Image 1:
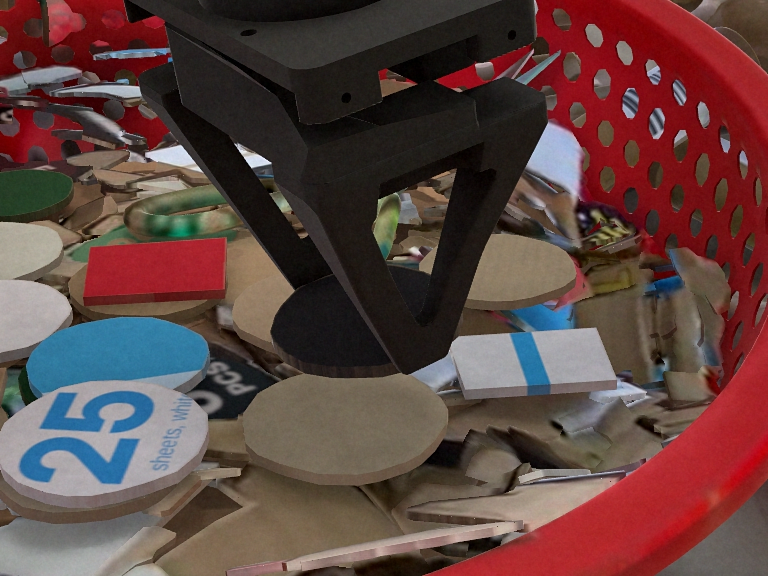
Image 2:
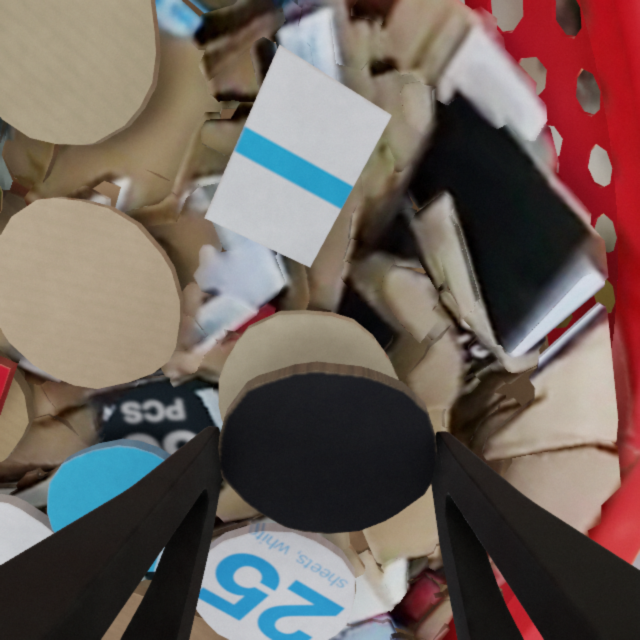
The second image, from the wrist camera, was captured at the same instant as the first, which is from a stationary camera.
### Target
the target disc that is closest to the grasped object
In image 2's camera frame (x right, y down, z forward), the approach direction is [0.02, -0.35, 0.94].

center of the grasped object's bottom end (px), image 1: (367,324)
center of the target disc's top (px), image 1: (344,416)
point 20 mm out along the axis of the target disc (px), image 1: (341,357)
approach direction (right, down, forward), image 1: [0.02, 0.89, 0.45]
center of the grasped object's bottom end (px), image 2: (327,449)
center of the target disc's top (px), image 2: (307,401)
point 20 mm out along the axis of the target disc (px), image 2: (304,437)
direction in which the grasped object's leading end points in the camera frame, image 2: [0.03, -0.46, 0.89]
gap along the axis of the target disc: 32 mm
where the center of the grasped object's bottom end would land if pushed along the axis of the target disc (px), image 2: (328,387)
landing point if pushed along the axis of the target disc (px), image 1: (370,421)
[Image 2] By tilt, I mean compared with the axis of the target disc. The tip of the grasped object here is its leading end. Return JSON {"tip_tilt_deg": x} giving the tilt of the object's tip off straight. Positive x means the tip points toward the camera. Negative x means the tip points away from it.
{"tip_tilt_deg": 6.8}
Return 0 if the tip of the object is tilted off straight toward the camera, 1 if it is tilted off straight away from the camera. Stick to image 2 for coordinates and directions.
0
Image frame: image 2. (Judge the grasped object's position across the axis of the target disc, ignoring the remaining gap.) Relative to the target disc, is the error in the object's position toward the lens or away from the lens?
Toward the lens
